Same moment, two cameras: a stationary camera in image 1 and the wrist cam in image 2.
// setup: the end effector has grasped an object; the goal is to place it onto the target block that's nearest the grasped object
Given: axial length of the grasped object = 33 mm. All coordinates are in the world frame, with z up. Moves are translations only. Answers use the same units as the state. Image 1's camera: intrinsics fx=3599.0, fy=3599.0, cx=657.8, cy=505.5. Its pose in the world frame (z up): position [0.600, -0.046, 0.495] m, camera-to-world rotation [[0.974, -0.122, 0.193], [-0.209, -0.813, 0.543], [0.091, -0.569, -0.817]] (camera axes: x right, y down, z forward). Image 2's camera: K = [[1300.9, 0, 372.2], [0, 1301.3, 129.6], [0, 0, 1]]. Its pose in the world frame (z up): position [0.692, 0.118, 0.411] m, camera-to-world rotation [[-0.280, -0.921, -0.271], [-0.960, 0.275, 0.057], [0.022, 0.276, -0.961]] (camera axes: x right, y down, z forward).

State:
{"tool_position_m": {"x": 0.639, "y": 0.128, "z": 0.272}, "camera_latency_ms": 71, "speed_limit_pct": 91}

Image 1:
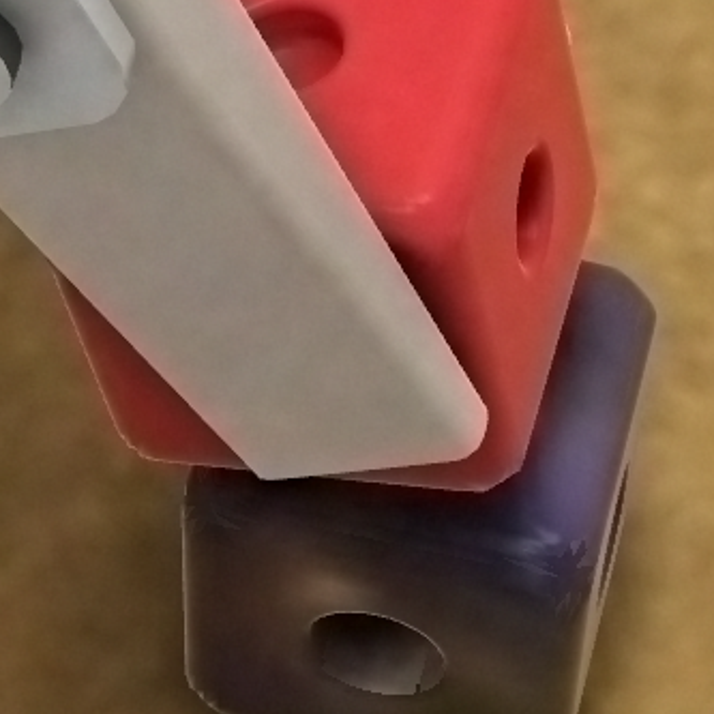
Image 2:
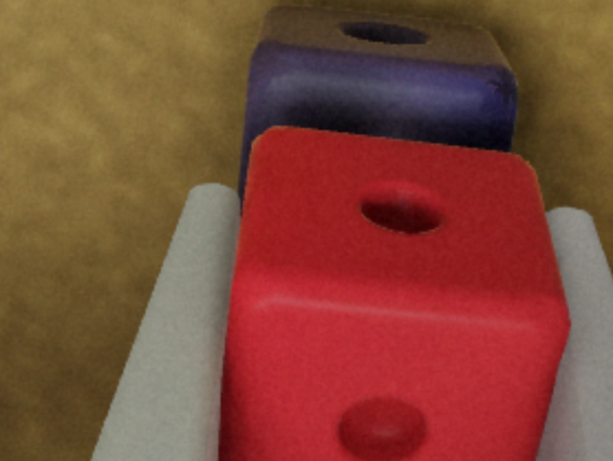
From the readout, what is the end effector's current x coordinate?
0.639
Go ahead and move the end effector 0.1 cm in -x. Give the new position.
{"x": 0.638, "y": 0.128, "z": 0.272}
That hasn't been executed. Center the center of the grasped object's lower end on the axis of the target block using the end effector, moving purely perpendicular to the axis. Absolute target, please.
{"x": 0.644, "y": 0.127, "z": 0.272}
